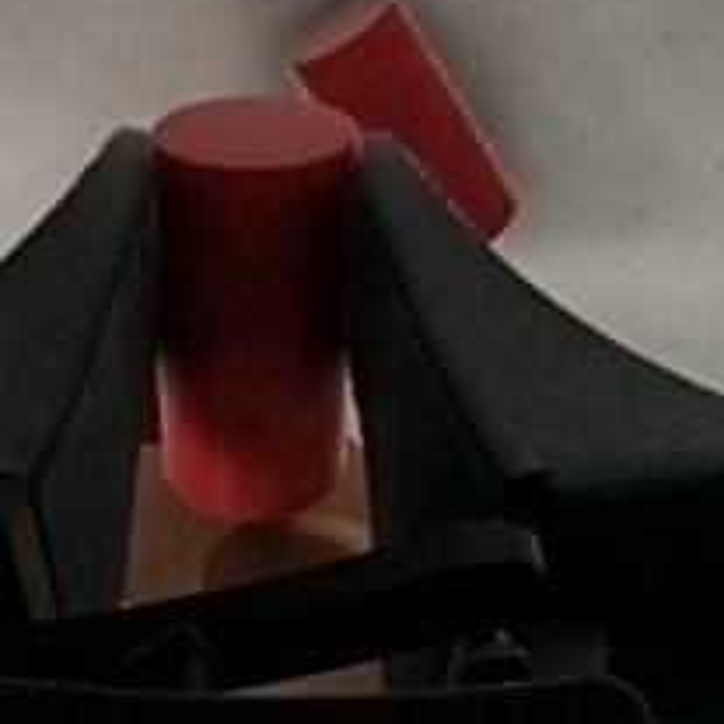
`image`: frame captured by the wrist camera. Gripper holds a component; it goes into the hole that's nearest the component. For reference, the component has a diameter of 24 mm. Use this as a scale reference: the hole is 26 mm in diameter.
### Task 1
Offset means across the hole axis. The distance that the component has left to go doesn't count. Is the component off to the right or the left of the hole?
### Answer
It's off to the left.

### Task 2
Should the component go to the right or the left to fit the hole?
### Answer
It should go to the right.

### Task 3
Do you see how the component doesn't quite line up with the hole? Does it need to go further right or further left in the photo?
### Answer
It needs to go further right.

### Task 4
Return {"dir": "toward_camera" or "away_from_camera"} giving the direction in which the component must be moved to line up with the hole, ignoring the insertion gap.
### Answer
{"dir": "toward_camera"}

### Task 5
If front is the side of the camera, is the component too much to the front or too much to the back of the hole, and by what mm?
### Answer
Too much to the back, 9 mm.

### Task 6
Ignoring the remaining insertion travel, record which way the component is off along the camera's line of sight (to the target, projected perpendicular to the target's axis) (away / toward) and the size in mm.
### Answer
Away, 9 mm
